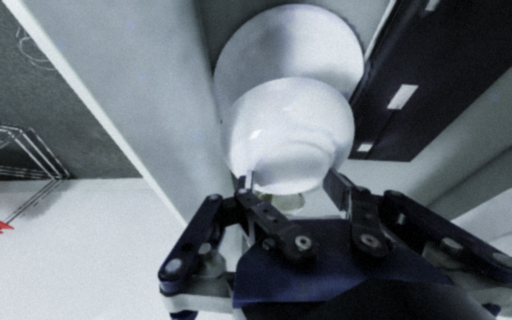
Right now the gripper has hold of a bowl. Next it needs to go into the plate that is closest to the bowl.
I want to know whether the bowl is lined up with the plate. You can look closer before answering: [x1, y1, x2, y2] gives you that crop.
[160, 10, 420, 270]
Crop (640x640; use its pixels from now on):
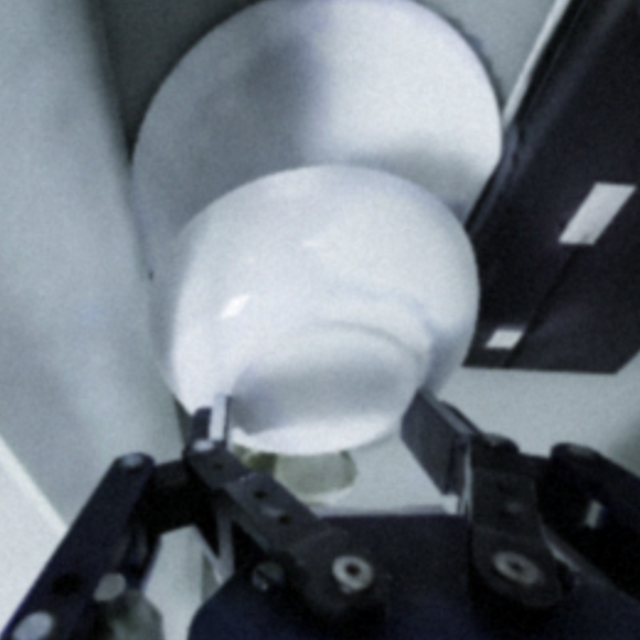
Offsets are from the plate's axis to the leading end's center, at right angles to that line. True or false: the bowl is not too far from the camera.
False
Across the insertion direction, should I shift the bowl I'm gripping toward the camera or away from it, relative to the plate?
I should shift it toward the camera.
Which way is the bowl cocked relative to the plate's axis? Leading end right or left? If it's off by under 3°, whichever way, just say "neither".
neither
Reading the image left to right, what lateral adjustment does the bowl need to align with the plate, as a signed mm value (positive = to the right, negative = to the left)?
+11.1 mm
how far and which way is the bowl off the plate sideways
11.1 mm left
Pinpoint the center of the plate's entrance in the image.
[309, 221]
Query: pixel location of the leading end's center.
[306, 329]
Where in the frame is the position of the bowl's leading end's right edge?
[475, 289]
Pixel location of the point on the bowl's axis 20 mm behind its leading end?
[313, 363]
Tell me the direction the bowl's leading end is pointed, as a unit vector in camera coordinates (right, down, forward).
[-0.02, -0.72, 0.69]
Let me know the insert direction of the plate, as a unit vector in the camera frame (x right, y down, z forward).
[-0.01, -0.73, 0.69]
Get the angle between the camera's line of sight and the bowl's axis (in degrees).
42
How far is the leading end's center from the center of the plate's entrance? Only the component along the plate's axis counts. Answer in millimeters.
51.6 mm
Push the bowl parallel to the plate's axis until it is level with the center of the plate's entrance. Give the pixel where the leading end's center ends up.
[294, 261]
